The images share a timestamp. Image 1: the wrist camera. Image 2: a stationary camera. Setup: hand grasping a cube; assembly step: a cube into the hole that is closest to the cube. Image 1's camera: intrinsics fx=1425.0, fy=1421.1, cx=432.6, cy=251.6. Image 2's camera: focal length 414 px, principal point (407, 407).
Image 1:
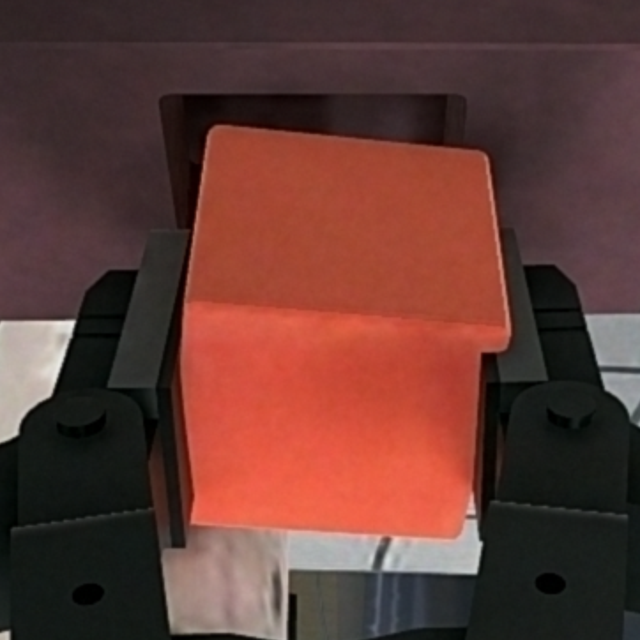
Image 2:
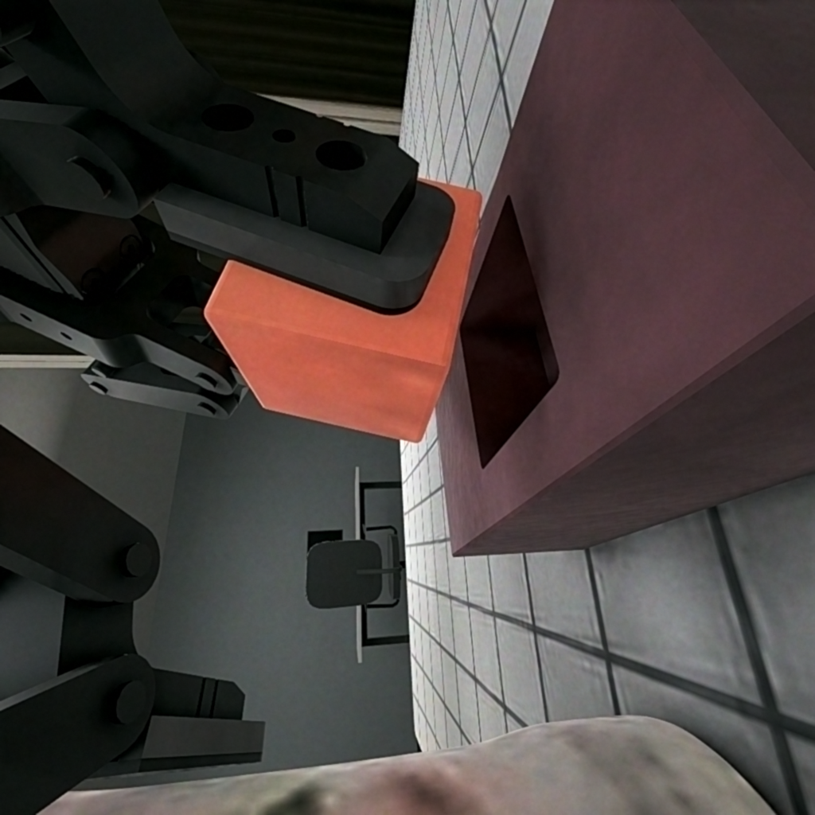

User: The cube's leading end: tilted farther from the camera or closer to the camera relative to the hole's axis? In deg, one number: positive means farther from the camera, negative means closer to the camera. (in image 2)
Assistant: -10

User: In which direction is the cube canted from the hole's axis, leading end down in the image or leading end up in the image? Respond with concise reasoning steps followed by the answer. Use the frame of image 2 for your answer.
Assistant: Leading end at (449, 332)
30 mm back along its center line: (296, 297)
If it were straight, that would be at (287, 329)
The difference has a component of 33.5 px up in the image
At about 5.51 px/mm, that's 33.5 / 5.51 = 6.1 mm
Its rear end leans asin(6.1 / 30) = 12° that way, so its leading end points down in the image
Answer: down

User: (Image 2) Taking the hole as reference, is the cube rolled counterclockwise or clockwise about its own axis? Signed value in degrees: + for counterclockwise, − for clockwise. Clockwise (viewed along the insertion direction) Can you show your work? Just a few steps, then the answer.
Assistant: Across its leading end, its midline runs from (431, 417) to (463, 261)
Matched to the hole, that would run from (433, 413) to (461, 268)
So it's rolled about 6° clockwise
Answer: -6

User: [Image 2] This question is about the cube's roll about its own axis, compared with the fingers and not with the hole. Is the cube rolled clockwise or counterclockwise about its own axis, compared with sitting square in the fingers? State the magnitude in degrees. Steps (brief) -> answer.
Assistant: Across its leading end, its midline runs from (431, 417) to (463, 261)
Square in the fingers, that would run from (433, 412) to (461, 269)
So it's rolled about 7° clockwise
Answer: 7° clockwise

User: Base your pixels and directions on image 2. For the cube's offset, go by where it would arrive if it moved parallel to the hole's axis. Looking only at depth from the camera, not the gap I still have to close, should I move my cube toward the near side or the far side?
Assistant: Toward the far side.

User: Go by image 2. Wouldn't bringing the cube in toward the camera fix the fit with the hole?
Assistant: No

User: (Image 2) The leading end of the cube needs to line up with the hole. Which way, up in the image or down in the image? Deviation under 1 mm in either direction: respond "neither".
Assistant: down
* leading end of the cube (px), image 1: (336, 244)
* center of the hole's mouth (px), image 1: (315, 191)
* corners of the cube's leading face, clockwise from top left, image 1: (209, 119), (489, 147), (446, 353), (195, 333)
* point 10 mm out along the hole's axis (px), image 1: (315, 250)
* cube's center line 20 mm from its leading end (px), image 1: (334, 345)
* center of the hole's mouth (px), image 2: (493, 344)
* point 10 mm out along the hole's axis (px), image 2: (444, 343)
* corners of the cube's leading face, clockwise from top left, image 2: (485, 188), (449, 371), (420, 446), (449, 311)
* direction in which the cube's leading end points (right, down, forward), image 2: [0.97, 0.22, 0.00]
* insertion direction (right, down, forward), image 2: [0.99, -0.01, 0.14]
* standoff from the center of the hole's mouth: 9.6 mm
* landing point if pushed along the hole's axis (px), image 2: (497, 333)
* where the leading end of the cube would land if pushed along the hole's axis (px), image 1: (335, 188)

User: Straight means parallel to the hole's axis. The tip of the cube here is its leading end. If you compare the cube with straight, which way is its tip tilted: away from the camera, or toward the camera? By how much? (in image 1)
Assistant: Away from the camera, 16 degrees
